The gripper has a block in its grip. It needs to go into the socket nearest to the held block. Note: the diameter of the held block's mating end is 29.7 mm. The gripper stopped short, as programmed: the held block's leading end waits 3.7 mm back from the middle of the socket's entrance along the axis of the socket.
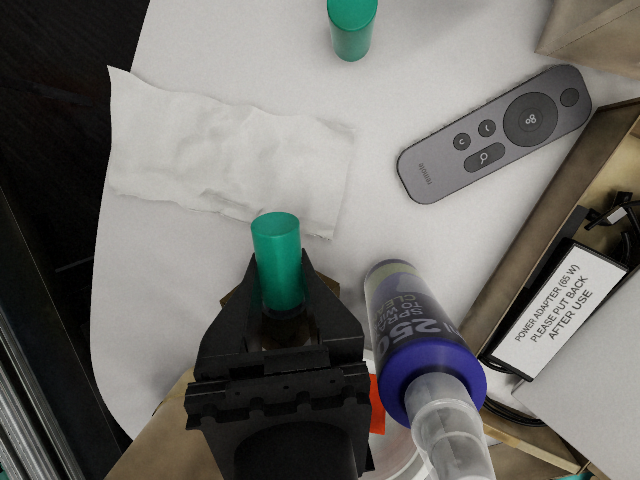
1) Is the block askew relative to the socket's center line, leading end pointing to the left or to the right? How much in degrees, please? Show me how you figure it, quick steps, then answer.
Leading end at (283, 295)
50 mm back along its center line: (276, 236)
If it were straight, that would be at (275, 243)
The difference has a component of 2.0 px to the right
At about 1.65 px/mm, that's 2.0 / 1.65 = 1.2 mm
Its rear end leans asin(1.2 / 50) = 1° that way, so its leading end points to the left
So: 1° left

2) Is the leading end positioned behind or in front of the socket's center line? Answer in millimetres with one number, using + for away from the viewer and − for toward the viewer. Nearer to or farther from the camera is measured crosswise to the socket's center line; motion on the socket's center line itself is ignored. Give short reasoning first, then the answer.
Leading end at (283, 295), socket at (283, 298)
Gap along the axis ≈ 3.7 mm
Pushed straight in, it lands at (284, 299)
Its miss has a component of 0.4 px toward the viewer
Scale that way ≈ 1.12 px/mm
Offset = 0.4 / 1.12 = 0.4 mm
So: -0.4

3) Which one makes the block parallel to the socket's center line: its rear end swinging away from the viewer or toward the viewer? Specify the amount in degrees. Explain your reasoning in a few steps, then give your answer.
If it were straight, the block would be seen about 39° from end-on
It's seen about 47° from end-on
Its rear end leans 47 - 39 = 8° away from the viewer, so its leading end points toward the viewer
So: 8° toward

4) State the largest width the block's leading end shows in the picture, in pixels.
42

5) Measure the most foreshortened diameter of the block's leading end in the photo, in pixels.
29

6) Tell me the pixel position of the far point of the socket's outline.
(281, 282)

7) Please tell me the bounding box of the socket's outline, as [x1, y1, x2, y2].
[262, 282, 305, 316]

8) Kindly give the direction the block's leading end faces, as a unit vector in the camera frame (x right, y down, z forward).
[0.03, 0.83, 0.56]

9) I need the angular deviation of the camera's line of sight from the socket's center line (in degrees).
38
